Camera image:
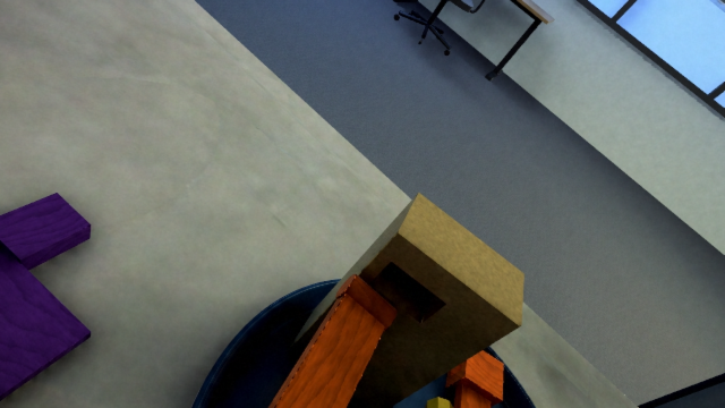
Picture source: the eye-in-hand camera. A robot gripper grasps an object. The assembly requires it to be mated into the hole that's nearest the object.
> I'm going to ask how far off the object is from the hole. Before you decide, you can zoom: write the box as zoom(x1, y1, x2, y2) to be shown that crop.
zoom(260, 198, 470, 408)
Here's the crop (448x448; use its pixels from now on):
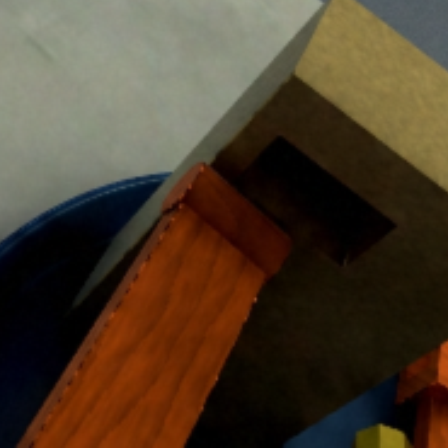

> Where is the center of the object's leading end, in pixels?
[239, 201]

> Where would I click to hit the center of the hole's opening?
[312, 203]

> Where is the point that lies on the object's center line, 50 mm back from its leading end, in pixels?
[128, 400]

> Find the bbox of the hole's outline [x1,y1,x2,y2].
[231, 134, 398, 268]

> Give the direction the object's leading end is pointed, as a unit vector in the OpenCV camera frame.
[0.42, -0.56, 0.72]

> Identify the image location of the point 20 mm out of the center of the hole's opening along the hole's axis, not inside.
[285, 269]

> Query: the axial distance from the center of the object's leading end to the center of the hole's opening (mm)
2.2 mm

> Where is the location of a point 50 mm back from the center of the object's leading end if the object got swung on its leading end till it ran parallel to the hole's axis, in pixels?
[145, 388]

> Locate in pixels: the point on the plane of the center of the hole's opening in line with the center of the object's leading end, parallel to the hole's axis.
[242, 195]

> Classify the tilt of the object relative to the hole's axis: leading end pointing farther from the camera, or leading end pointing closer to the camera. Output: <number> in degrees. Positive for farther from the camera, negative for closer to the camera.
-8

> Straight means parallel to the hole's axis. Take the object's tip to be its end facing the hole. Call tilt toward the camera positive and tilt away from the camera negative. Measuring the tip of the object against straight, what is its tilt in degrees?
+8°

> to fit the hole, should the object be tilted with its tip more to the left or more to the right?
left

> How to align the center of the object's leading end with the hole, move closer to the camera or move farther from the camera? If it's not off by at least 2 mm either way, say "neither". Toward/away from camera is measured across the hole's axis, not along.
closer

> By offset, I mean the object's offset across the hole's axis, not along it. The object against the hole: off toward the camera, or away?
away

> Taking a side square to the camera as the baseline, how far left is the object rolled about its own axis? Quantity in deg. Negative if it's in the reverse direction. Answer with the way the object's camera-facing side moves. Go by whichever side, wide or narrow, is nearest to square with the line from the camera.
-18

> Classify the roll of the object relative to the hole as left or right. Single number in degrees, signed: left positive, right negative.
-6

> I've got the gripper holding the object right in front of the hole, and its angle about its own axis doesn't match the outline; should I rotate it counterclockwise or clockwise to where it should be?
Rotate it 6° counterclockwise.

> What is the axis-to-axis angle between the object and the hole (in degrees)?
8°
